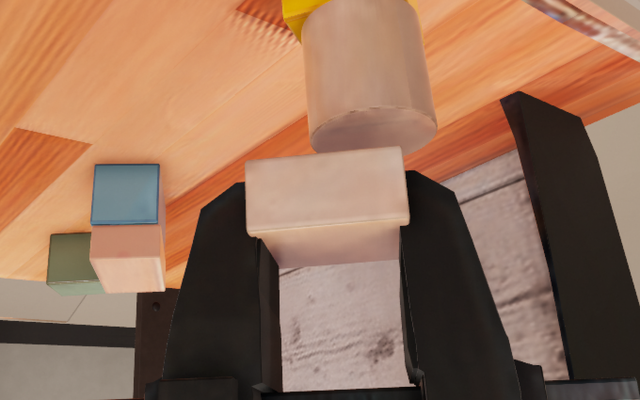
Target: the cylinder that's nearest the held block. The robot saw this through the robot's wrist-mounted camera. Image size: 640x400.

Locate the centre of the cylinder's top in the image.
(373, 138)
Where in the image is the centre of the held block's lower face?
(329, 178)
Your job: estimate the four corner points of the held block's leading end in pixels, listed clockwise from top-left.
(243, 157), (401, 142), (401, 196), (270, 207)
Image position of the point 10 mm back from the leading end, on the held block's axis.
(332, 225)
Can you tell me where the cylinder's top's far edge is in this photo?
(374, 163)
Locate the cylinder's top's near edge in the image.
(372, 108)
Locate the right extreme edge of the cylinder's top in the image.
(438, 131)
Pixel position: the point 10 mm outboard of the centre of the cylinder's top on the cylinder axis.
(378, 179)
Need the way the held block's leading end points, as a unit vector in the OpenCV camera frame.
[-0.05, -0.91, 0.42]
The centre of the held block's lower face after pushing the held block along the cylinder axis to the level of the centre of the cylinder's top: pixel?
(324, 125)
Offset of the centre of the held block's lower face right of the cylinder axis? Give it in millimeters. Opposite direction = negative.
-10.4
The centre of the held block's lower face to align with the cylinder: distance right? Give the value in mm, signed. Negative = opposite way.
10.4
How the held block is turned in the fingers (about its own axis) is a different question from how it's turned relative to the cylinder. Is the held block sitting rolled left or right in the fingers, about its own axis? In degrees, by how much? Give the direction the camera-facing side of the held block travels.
1 deg left
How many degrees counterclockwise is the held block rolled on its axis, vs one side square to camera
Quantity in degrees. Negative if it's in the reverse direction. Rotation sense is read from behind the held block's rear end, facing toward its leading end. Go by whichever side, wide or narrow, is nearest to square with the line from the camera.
4
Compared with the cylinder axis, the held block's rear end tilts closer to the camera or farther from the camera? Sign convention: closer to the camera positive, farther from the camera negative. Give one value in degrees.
0
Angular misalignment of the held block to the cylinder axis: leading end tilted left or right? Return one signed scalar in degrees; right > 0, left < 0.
1
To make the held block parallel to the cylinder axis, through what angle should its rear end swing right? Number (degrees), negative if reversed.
1
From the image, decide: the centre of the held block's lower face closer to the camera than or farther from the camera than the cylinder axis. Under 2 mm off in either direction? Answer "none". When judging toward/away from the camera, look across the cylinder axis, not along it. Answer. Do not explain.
closer
